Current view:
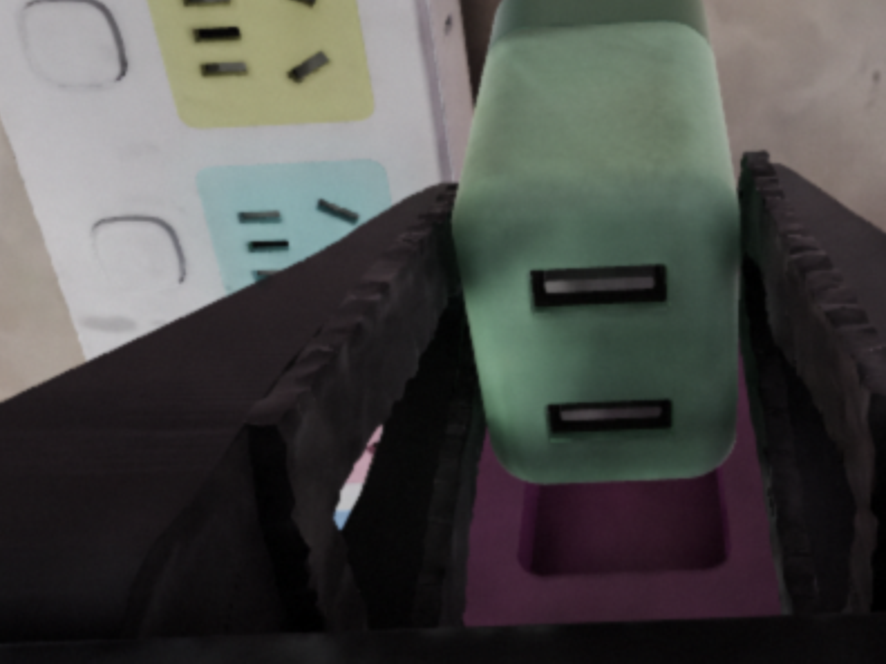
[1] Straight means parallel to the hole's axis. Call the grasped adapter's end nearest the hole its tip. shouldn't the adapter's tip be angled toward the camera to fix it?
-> yes
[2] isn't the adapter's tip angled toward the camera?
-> no
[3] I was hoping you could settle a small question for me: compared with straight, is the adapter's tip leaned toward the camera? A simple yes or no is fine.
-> No
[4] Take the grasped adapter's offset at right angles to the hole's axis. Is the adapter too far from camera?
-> No
